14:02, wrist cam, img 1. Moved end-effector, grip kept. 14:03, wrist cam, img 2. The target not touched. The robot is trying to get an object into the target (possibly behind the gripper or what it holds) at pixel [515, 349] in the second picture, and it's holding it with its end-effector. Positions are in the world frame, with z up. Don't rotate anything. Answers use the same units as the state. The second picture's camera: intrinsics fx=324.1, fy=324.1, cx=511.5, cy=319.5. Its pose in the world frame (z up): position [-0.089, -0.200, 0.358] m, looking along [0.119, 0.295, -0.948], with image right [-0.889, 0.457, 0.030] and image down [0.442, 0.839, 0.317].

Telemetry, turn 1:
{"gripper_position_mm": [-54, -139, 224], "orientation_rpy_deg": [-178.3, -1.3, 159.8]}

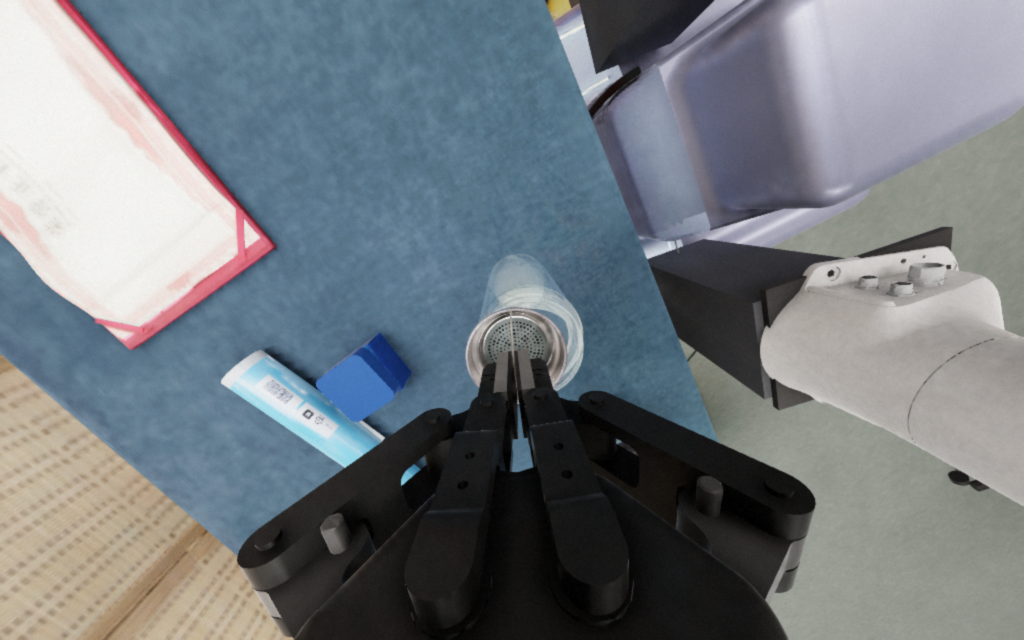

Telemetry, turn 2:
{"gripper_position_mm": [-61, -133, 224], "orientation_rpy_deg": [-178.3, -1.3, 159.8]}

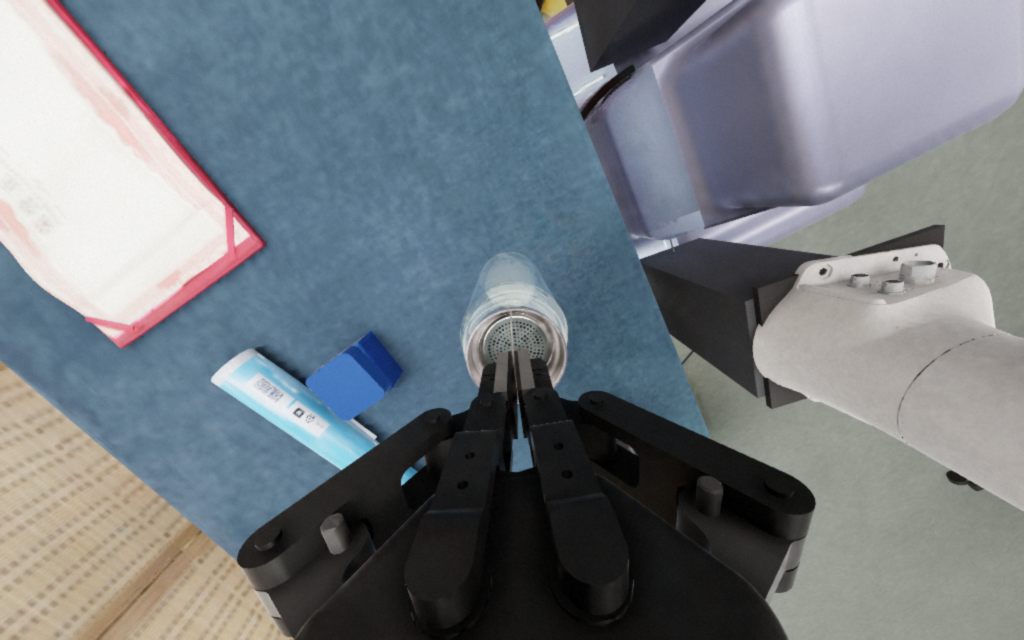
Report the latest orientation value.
[-178.3, -1.3, 159.8]
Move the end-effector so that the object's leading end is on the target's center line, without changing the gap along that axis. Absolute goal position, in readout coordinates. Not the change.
[-59, -130, 224]
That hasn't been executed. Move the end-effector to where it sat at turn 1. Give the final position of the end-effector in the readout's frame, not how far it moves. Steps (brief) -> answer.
Now at [-61, -133, 224]
Move by [7, -6, 0]
x: -61 + 7 = -54
y: -133 - 6 = -139
z: 224 + 0 = 224
=> [-54, -139, 224]
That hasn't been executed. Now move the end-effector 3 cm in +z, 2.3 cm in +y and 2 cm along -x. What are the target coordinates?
[-81, -110, 254]
